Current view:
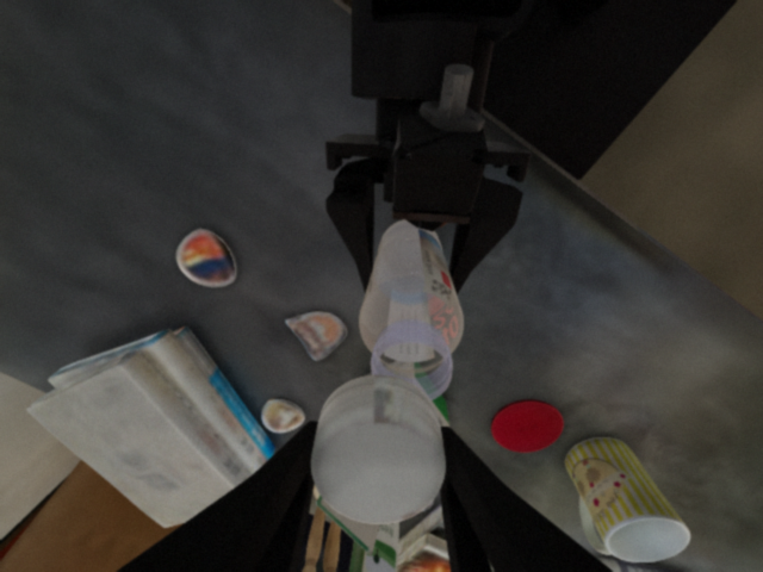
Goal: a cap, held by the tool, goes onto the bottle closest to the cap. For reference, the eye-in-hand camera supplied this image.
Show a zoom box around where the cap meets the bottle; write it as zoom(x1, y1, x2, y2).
zoom(280, 300, 540, 560)
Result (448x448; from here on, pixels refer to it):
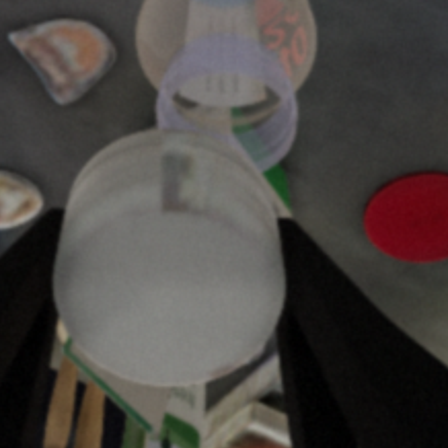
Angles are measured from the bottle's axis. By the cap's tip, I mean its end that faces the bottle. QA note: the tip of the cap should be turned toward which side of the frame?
Right
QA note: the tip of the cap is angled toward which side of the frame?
Left
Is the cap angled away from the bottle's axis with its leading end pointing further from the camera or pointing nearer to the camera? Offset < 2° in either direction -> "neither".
further
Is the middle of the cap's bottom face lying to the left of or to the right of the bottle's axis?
left
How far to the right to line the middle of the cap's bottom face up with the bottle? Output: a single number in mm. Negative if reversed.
11.5
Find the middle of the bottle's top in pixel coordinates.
[226, 128]
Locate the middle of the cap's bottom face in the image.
[170, 217]
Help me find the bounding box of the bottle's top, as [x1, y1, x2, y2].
[157, 69, 296, 180]
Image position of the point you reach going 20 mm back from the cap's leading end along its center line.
[168, 298]
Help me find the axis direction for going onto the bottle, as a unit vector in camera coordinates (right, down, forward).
[0.08, -0.40, 0.91]
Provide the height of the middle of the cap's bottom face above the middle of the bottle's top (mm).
28.6 mm
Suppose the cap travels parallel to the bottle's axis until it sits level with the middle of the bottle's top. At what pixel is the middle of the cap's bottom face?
[180, 125]
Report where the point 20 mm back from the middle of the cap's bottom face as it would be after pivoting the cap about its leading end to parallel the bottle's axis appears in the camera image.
[160, 314]
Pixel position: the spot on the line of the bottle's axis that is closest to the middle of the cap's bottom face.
[227, 221]
